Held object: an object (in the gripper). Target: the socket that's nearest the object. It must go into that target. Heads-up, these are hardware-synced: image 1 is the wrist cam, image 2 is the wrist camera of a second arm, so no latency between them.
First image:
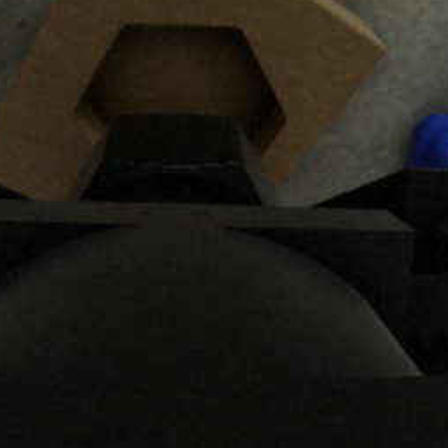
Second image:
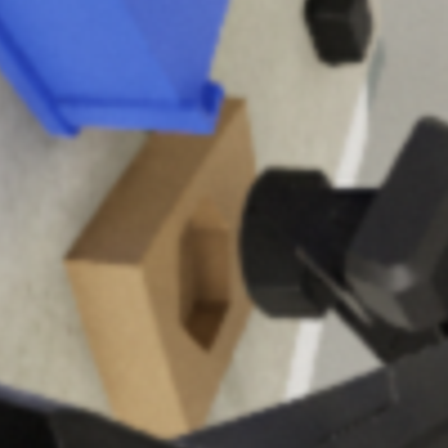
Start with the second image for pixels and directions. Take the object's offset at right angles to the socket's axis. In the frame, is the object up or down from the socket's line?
It's up from the line in the frame.
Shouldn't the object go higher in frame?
No
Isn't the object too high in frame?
Yes
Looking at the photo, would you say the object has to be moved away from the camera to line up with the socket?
No
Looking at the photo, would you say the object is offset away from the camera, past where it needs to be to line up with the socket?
Yes
